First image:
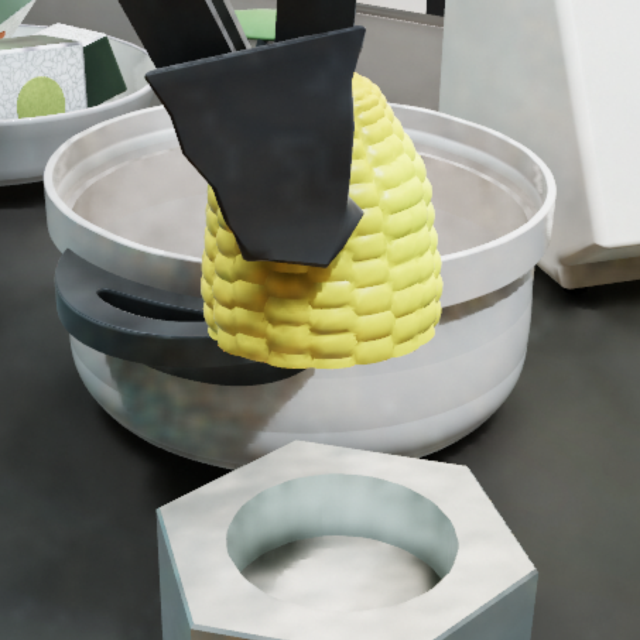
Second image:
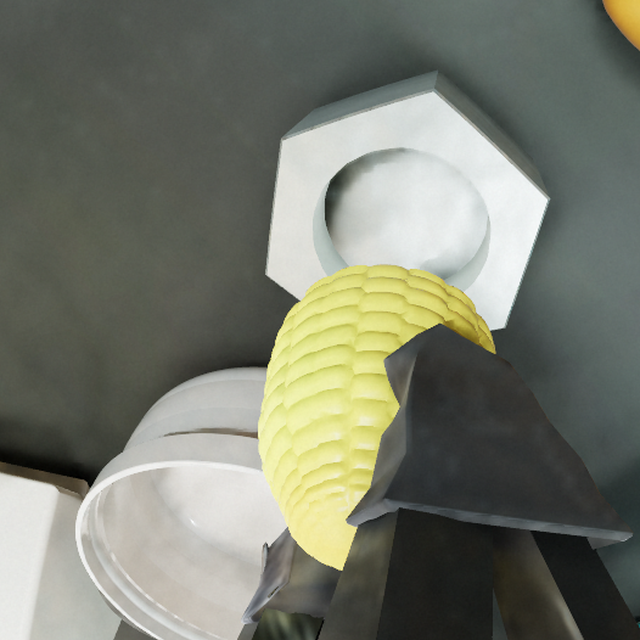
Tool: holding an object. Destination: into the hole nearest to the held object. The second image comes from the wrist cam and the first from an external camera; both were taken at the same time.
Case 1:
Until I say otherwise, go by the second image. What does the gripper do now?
Swing the object's back end 5.3° toward the camera, pivoting on its leading end. Shift the object 1.9 mm left and 6.9 mm toward the camera. Then guide it straight in.
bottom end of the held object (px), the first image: (324, 323)
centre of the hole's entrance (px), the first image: (343, 537)
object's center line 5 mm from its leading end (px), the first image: (324, 293)
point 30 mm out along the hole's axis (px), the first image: (348, 377)
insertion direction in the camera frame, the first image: [-0.05, 0.87, 0.49]
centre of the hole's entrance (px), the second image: (400, 236)
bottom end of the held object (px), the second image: (385, 356)
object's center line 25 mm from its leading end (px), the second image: (367, 470)
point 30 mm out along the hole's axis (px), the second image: (385, 302)
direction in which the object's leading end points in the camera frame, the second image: [0.10, -0.71, 0.70]
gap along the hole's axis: 36.0 mm
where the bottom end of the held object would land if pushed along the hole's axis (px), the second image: (402, 266)
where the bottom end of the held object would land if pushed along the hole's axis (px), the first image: (320, 516)
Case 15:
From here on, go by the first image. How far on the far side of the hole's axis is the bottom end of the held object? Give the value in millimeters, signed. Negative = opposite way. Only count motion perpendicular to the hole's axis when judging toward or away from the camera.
+6.0
